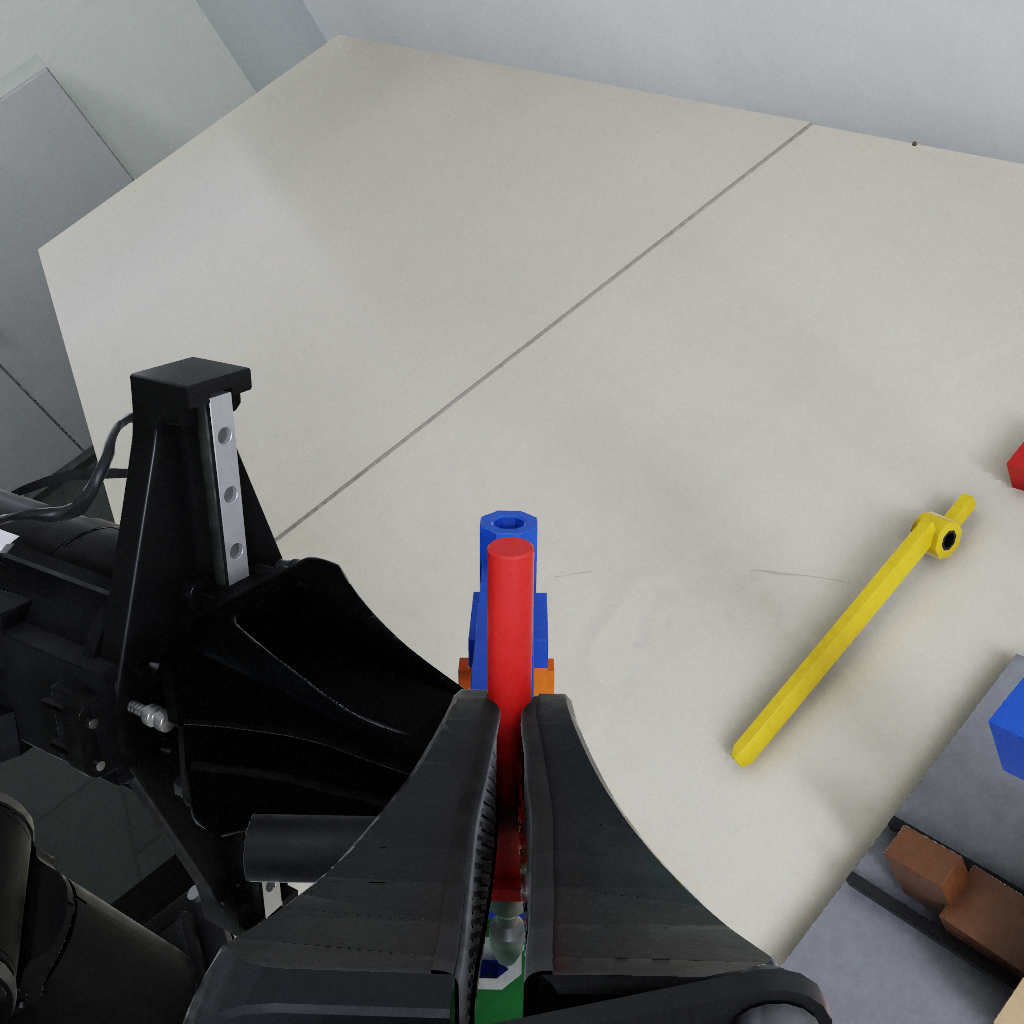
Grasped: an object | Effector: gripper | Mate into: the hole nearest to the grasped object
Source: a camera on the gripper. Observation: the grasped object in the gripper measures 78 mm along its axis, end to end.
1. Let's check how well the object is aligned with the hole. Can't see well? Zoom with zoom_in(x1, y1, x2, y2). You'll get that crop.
zoom_in(370, 774, 620, 1024)
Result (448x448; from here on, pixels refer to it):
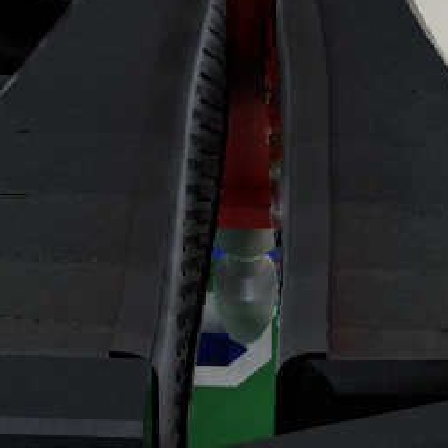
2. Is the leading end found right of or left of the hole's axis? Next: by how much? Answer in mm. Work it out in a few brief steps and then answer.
Leading end at [245, 332], hole at [213, 338]
Gap along the axis ≈ 2.7 mm
Pushed straight in, it lands at [244, 353]
Its miss has a component of 31.4 px right
Scale that way ≈ 10.58 px/mm
Offset = 31.4 / 10.58 = 3.0 mm
Answer: right, 3.0 mm
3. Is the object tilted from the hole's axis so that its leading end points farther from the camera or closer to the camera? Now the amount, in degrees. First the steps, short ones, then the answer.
Leading end at [245, 332]
30 mm back along its center line: [247, 83]
If it were straight, that would be at [250, 81]
The difference has a component of 2.0 px closer to the camera
At about 7.95 px/mm, that's 2.0 / 7.95 = 0.3 mm
Its rear end leans asin(0.3 / 30) = 1° that way, so its leading end points farther from the camera
Answer: farther, 1°
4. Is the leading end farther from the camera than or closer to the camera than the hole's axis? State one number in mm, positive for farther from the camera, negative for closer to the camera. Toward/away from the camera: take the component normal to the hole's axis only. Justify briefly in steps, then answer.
Leading end at [245, 332], hole at [213, 338]
Gap along the axis ≈ 2.7 mm
Pushed straight in, it lands at [244, 353]
Its miss has a component of 14.5 px closer to the camera
Scale that way ≈ 8.63 px/mm
Offset = 14.5 / 8.63 = 1.7 mm
Answer: -1.7
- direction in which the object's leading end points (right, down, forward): [-0.01, 0.90, 0.43]
